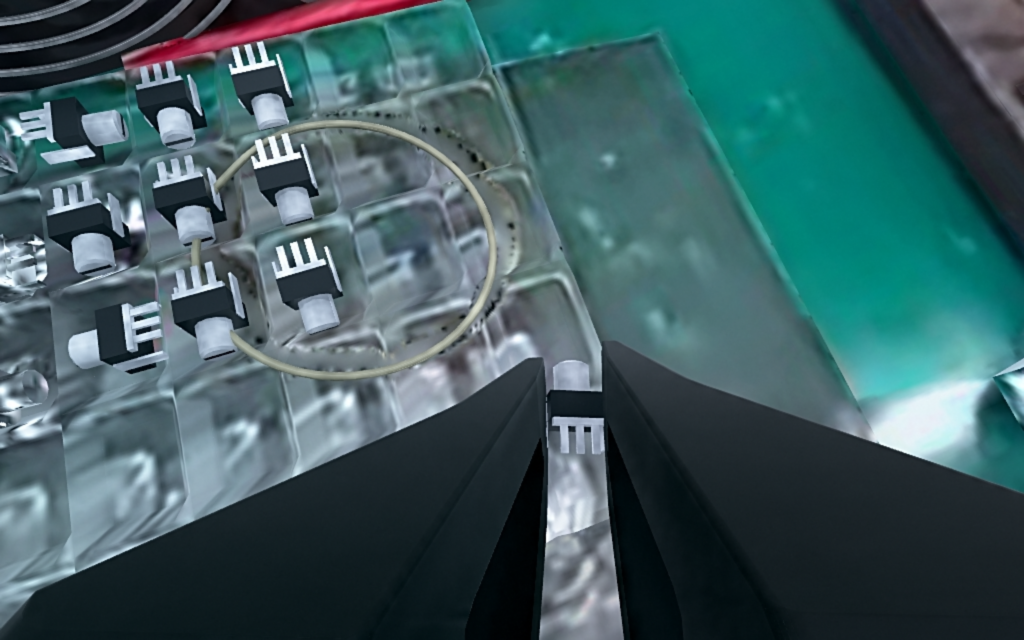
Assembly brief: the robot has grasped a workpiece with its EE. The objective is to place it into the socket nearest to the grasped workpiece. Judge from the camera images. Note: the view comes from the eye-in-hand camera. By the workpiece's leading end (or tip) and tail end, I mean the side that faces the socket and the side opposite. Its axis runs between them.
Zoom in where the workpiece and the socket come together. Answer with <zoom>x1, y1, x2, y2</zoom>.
<zoom>360, 190, 770, 600</zoom>
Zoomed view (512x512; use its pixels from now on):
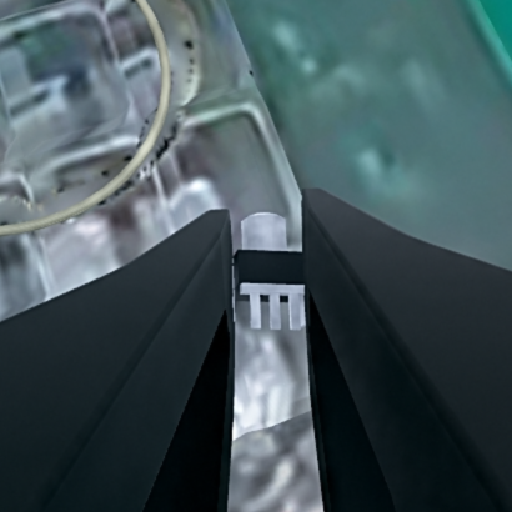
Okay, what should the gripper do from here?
Swing the workpiece's tail end 5° left and 5° down in the image, pivoting on its leading end. Shift the workpiece 3.0 mm right and 5.0 mm down in the image. Then push it straight in.
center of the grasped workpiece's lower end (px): (258,286)
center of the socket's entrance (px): (279,322)
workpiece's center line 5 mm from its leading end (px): (266,276)
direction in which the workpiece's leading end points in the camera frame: [-0.13, 0.41, 0.90]
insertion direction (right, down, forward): [-0.05, 0.34, 0.94]
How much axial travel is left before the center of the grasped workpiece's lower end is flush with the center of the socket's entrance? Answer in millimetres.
Hard to tell from nearly end-on: roughly 0 to 6 mm. A look from the side would settle it.
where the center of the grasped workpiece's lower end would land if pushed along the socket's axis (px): (257,287)
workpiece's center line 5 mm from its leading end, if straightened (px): (263,279)
